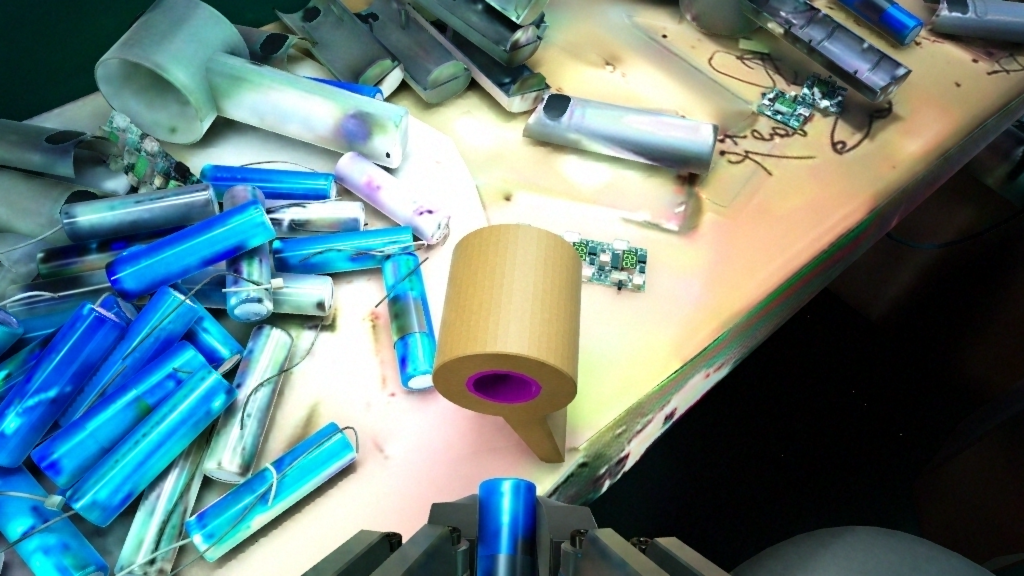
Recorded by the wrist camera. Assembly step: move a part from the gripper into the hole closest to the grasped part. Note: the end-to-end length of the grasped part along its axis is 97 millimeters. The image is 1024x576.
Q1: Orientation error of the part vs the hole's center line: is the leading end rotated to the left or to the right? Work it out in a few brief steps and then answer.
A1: Leading end at (507, 484)
20 mm back along its center line: (505, 551)
If it were straight, that would be at (501, 550)
The difference has a component of 4.8 px to the right
At about 3.38 px/mm, that's 4.8 / 3.38 = 1.4 mm
Its rear end leans asin(1.4 / 20) = 4° that way, so its leading end points to the left
Final answer: Left
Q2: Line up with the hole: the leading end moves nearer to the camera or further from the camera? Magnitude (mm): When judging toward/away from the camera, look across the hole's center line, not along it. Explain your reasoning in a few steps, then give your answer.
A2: Leading end at (507, 484), hole at (503, 388)
Gap along the axis ≈ 32.3 mm
Pushed straight in, it lands at (516, 389)
Its miss has a component of 0.3 px further from the camera
Scale that way ≈ 1.3 px/mm
Offset = 0.3 / 1.3 = 0.2 mm
Final answer: 0.2 mm nearer
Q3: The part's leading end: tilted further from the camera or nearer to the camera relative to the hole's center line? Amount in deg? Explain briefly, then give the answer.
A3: Leading end at (507, 484)
20 mm back along its center line: (505, 551)
If it were straight, that would be at (501, 550)
The difference has a component of 1.1 px further from the camera
At about 0.83 px/mm, that's 1.1 / 0.83 = 1.3 mm
Its rear end leans asin(1.3 / 20) = 4° that way, so its leading end points nearer to the camera
Final answer: 4° nearer
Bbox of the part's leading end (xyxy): [478, 476, 536, 491]
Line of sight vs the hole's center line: 64°
